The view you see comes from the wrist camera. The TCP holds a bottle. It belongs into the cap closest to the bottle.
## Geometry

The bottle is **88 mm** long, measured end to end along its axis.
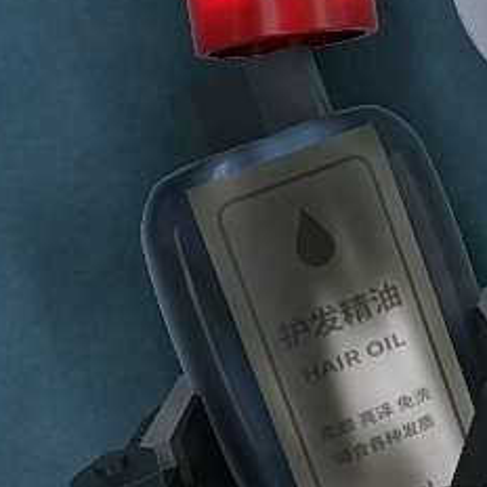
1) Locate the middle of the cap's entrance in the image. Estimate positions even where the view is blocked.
[287, 44]

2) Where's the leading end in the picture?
[237, 70]

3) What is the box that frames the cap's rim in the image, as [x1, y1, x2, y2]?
[208, 29, 367, 57]

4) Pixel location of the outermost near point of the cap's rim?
[289, 35]

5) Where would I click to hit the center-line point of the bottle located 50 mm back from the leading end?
[335, 339]

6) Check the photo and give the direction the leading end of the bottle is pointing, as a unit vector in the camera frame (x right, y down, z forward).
[-0.34, -0.93, -0.11]

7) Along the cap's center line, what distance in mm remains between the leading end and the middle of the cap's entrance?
3.2 mm

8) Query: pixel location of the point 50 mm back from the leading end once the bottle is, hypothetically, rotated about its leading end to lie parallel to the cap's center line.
[281, 352]

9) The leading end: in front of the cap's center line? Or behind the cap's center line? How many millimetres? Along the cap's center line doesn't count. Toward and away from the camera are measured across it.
Can't tell exactly from this view: probably between 10.0 mm in front and 5.0 mm behind. A closer look or another angle would help.

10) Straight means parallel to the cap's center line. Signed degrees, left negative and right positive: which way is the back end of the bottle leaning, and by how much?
+11°

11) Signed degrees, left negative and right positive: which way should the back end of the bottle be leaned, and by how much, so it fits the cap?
-11°

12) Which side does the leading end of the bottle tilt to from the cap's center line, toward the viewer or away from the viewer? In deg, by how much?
Away, 1 deg
